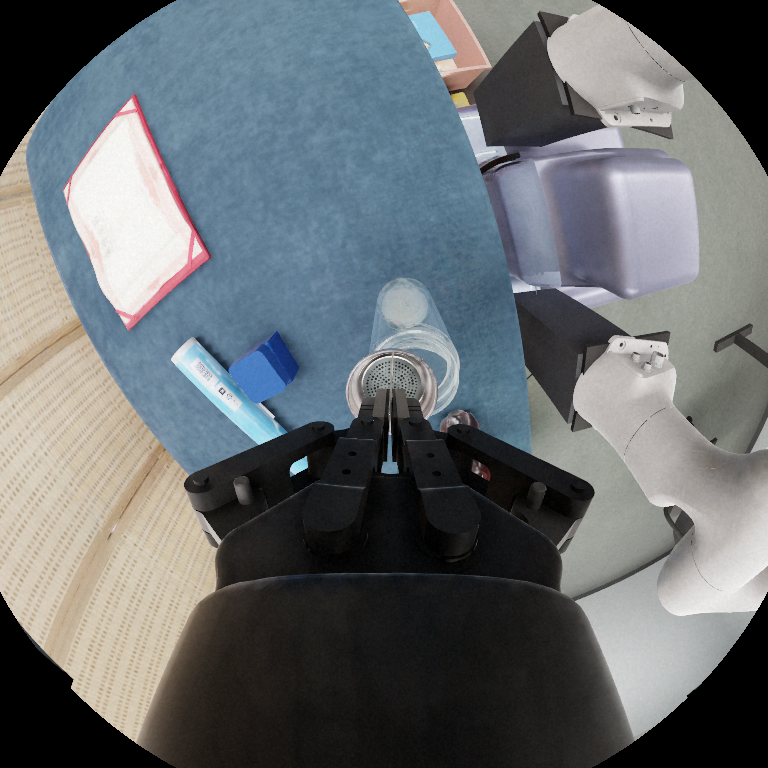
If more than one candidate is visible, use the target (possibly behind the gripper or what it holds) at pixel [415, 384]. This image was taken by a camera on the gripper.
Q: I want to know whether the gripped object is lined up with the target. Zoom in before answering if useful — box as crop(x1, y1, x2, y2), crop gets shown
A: crop(280, 270, 490, 480)
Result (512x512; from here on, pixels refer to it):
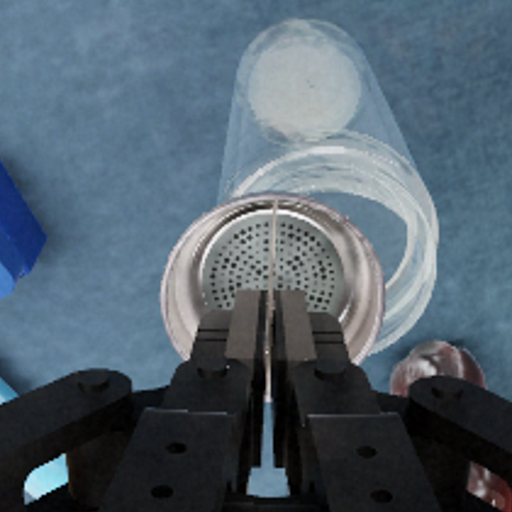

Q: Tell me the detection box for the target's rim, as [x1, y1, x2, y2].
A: [234, 193, 423, 355]

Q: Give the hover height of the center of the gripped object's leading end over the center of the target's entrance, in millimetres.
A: 15.7 mm

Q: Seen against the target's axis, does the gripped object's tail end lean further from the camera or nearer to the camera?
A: Nearer

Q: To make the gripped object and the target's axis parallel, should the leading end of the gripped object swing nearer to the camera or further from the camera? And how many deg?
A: Nearer, 12 degrees

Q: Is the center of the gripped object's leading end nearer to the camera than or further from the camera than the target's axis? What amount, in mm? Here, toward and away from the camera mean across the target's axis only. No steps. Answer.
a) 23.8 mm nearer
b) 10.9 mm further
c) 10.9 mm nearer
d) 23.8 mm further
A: c

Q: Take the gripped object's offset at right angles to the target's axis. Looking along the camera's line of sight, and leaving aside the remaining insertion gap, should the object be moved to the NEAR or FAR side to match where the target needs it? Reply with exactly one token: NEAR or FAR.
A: FAR

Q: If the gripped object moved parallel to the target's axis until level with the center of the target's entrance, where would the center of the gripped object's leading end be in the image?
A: [272, 250]

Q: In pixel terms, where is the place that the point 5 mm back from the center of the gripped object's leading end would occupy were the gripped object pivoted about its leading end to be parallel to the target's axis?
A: [272, 292]

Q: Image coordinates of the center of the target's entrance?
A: [330, 280]

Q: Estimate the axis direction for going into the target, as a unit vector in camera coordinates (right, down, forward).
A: [0.01, -0.53, 0.85]

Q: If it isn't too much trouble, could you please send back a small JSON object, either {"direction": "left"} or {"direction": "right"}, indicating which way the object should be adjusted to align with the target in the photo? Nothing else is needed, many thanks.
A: {"direction": "right"}

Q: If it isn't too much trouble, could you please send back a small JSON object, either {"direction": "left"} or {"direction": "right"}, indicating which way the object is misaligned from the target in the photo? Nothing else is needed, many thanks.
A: {"direction": "left"}

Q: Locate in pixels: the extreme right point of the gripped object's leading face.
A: [360, 273]

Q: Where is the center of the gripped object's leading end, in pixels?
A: [272, 281]
